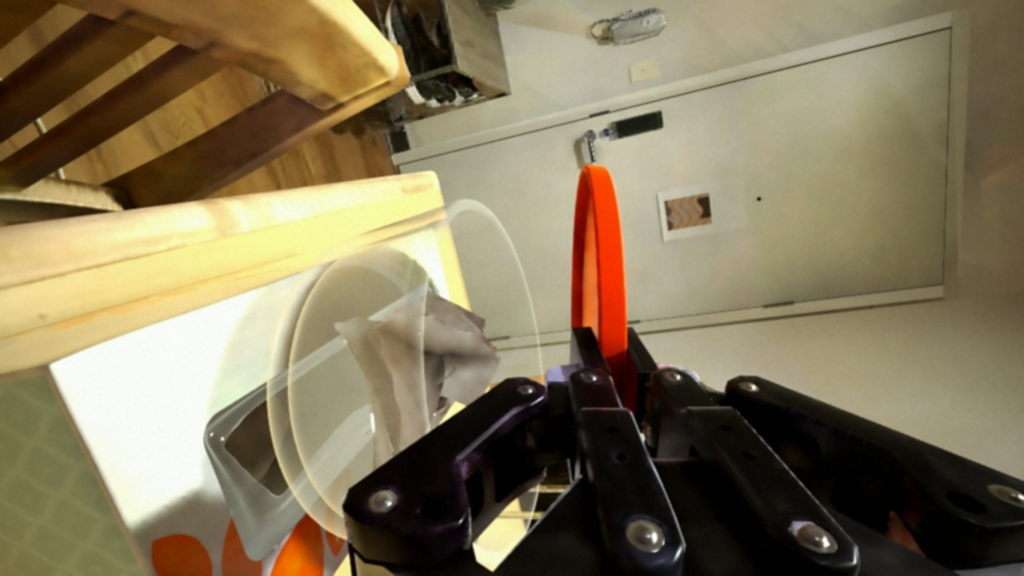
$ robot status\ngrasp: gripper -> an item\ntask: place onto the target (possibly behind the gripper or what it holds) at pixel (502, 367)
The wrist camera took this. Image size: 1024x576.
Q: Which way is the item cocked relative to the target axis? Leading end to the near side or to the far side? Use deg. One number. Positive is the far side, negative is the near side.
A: -13
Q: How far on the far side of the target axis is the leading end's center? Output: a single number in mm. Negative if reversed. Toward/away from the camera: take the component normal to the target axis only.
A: +34
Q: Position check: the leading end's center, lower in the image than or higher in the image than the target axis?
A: higher
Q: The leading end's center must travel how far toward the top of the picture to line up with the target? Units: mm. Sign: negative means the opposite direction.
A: -15
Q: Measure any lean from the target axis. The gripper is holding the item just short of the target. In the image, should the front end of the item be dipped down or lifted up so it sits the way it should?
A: down
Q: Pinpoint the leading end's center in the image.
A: [580, 328]
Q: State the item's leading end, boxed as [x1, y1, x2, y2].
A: [571, 164, 598, 502]
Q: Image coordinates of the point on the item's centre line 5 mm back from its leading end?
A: [590, 328]
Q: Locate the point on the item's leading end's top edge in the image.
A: [578, 176]
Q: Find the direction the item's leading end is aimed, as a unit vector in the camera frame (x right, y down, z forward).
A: [-1.00, 0.00, 0.07]
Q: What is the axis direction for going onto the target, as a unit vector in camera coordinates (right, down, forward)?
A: [-0.95, 0.14, 0.28]
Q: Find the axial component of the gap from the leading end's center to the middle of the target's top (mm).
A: 32 mm
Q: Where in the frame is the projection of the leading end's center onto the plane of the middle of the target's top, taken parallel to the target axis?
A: [520, 335]
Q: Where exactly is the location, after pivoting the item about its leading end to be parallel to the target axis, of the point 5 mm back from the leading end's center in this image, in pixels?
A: [589, 327]
